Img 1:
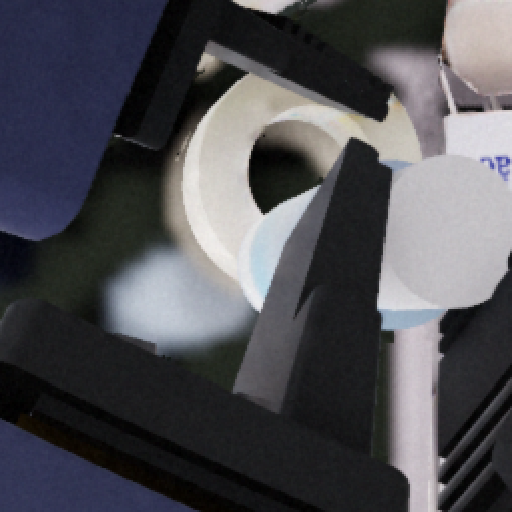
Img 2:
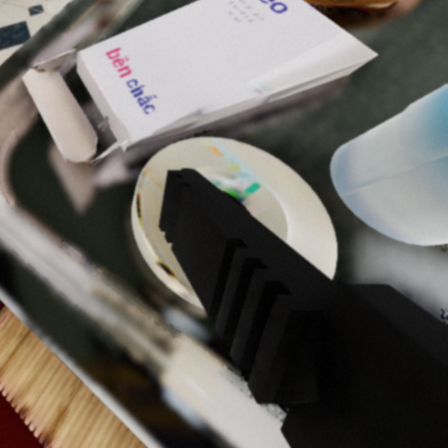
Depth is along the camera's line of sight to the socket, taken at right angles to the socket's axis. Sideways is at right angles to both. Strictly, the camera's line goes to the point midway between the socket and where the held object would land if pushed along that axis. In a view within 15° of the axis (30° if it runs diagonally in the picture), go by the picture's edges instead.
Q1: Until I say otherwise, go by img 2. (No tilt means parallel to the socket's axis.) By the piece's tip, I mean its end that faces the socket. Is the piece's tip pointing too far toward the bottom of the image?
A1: No

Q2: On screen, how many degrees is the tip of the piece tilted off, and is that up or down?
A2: 4°, up

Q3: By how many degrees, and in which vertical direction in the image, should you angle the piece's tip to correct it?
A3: 4° down

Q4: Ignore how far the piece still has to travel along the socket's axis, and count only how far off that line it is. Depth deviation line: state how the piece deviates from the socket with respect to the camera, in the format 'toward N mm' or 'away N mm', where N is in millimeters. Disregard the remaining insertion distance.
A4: away 20 mm

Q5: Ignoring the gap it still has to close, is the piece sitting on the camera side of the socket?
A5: No

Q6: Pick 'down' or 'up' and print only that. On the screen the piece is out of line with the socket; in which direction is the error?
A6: down

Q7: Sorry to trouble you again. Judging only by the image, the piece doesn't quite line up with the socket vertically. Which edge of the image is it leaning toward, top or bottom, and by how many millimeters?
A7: Bottom, 11 mm
